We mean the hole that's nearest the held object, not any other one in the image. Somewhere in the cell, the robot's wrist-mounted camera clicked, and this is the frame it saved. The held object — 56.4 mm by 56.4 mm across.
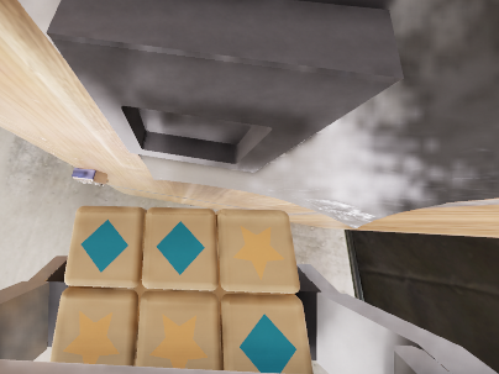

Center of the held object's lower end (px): x=181, y=213
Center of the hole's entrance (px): x=190, y=141
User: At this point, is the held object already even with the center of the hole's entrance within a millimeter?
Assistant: No
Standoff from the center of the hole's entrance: 34.9 mm
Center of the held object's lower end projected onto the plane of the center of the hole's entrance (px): x=193, y=127
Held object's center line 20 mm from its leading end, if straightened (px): x=172, y=273
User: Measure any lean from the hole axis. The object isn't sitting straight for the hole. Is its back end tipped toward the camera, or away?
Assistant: Toward
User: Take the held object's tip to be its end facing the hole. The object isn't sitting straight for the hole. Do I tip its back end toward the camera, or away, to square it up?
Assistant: Away
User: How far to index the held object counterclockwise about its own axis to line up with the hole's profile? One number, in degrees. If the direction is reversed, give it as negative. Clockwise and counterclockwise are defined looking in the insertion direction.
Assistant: -1.3
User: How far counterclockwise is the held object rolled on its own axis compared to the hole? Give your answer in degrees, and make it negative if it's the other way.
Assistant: +1.3
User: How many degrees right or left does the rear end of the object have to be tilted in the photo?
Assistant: 8.0° left.
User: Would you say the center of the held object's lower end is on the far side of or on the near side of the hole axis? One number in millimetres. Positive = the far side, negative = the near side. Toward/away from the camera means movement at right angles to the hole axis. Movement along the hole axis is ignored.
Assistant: -18.0
